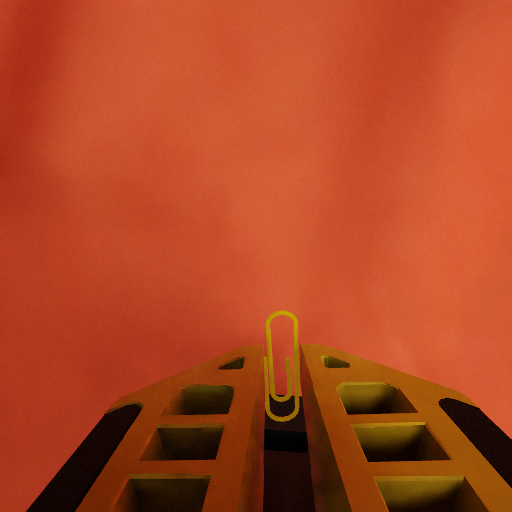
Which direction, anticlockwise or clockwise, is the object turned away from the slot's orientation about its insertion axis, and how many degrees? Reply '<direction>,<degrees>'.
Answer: anticlockwise,9
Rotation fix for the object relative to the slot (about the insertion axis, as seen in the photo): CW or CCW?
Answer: CW
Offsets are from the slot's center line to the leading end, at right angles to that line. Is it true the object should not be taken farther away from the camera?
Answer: No
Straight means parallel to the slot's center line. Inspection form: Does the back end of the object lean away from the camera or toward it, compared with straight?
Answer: The back end leans 8° away from the camera.
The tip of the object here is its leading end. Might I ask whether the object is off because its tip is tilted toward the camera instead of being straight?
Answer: Yes
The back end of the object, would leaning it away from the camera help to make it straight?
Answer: No
